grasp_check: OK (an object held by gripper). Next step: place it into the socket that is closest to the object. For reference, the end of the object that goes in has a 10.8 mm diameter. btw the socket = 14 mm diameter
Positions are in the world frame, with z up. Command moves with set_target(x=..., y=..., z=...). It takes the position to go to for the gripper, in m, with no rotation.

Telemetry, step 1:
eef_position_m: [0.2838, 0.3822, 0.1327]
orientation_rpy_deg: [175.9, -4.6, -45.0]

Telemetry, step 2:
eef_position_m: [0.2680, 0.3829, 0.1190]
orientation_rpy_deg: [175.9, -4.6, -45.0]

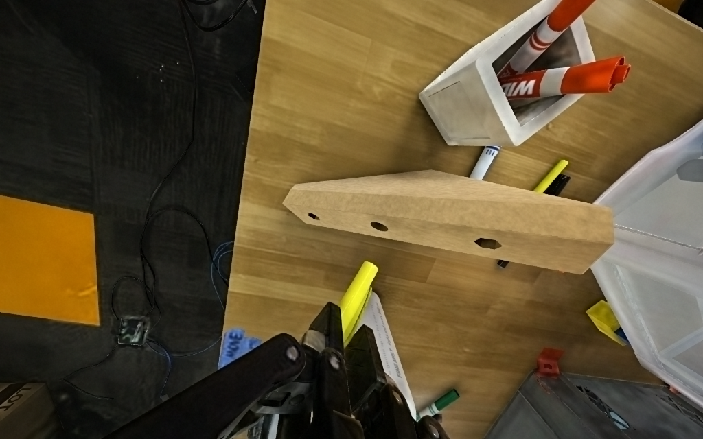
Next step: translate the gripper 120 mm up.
set_target(x=0.2680, y=0.3829, z=0.2390)
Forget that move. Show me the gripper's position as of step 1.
[0.2838, 0.3822, 0.1327]
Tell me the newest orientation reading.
[175.9, -4.6, -45.0]
